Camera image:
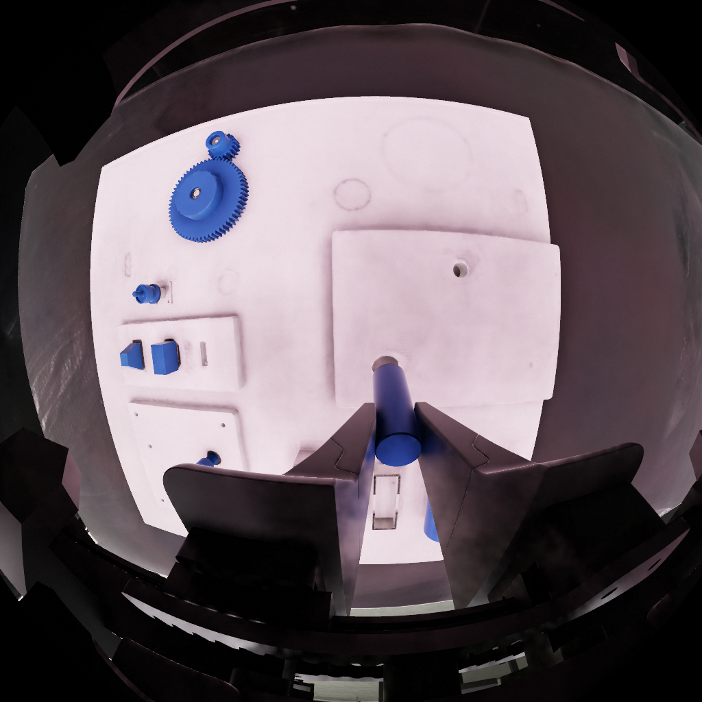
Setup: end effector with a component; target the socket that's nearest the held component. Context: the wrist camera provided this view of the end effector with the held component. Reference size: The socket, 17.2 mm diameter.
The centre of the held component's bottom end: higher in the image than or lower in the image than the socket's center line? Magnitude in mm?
higher, 4 mm
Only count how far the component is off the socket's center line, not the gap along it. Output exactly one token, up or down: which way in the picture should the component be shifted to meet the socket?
down
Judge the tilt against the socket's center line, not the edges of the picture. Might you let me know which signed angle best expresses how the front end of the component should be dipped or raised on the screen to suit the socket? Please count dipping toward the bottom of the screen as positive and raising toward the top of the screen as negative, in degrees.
+14°
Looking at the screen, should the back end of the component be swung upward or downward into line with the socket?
upward
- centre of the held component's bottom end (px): (388, 378)
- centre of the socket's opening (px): (386, 369)
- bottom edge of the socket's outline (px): (385, 384)
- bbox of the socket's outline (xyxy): [371, 355, 400, 383]
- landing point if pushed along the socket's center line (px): (384, 363)
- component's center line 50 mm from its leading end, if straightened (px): (400, 420)
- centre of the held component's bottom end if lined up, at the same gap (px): (390, 385)
